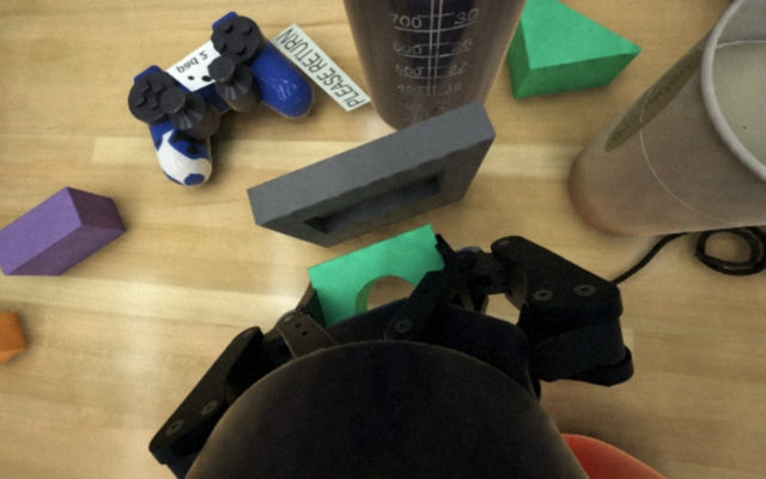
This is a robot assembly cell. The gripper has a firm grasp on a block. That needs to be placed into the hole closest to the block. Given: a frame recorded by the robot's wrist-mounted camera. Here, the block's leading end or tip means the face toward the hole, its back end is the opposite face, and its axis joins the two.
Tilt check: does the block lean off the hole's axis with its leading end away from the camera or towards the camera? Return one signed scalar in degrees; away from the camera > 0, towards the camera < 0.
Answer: -0.8
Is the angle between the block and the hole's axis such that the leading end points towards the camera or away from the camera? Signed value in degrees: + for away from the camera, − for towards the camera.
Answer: -0.8
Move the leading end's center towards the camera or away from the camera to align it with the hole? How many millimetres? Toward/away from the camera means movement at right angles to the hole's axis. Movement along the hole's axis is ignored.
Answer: Can't tell exactly from this view: somewhere between 24 mm towards and 13 mm towards. A closer look or another angle would help.
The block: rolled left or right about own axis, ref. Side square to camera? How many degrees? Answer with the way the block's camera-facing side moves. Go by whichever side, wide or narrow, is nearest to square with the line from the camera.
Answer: 7.7° left
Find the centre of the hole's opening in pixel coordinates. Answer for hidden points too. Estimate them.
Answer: [378, 205]
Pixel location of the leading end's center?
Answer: [372, 248]
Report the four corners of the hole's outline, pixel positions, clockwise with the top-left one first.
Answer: [300, 222], [446, 168], [440, 192], [326, 234]
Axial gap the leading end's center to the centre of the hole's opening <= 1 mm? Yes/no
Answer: No
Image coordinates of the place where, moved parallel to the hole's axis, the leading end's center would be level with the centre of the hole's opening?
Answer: [362, 218]
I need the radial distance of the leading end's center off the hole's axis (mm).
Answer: 19
